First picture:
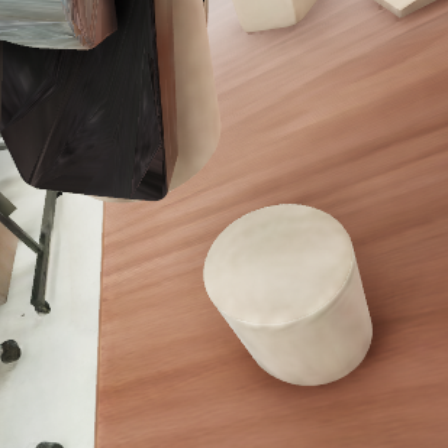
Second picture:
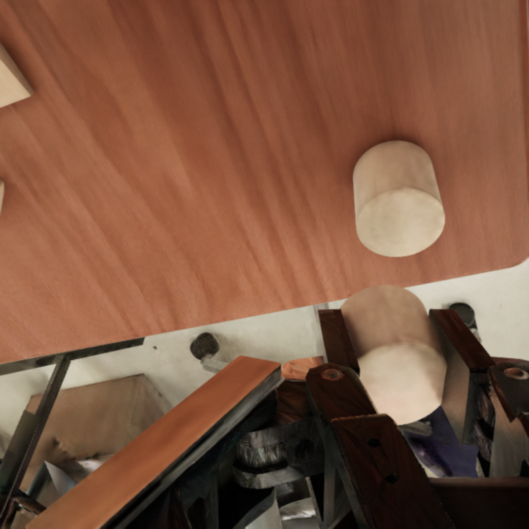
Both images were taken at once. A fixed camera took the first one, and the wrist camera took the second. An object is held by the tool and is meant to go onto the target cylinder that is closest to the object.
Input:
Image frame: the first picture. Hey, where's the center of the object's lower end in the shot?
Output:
[140, 141]
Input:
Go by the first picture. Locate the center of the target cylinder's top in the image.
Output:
[271, 258]
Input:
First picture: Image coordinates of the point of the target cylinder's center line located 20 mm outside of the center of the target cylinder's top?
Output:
[239, 189]
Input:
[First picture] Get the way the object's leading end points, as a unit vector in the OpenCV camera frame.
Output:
[0.28, 0.54, 0.79]
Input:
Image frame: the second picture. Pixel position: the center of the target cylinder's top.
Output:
[400, 225]
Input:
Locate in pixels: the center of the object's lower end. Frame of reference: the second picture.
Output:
[380, 323]
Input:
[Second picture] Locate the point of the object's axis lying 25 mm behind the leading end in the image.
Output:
[395, 376]
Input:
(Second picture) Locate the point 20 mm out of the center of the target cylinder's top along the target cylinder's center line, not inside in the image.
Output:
[407, 266]
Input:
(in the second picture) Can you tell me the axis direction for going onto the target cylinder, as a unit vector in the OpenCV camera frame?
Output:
[0.07, -0.68, 0.73]
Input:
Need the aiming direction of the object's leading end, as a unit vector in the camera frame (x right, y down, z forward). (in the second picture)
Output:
[0.01, -0.48, 0.87]
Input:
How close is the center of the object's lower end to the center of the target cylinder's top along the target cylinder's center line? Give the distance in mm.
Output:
29.3 mm
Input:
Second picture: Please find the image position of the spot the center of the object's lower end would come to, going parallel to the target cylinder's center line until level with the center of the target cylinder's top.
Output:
[373, 260]
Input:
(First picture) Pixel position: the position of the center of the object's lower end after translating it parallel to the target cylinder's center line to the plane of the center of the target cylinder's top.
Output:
[201, 238]
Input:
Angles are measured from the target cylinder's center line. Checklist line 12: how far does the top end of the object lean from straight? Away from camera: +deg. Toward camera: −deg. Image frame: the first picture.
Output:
-10°
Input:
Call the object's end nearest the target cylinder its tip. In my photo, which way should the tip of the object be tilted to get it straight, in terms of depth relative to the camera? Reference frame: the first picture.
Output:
Toward the camera
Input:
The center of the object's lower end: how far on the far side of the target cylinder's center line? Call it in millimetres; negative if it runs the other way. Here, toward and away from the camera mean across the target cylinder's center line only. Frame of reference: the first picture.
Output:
14.0
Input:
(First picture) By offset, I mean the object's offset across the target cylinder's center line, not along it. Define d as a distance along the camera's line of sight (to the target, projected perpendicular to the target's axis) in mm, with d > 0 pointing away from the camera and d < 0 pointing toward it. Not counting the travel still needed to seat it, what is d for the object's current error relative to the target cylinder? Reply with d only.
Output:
14.0
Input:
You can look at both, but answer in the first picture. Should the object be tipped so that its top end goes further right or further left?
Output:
left
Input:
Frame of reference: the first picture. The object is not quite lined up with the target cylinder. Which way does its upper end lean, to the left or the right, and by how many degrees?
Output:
To the right, 10°
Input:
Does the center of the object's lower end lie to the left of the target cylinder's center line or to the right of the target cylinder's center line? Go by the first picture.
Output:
Left
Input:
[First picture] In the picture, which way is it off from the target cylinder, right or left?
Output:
left
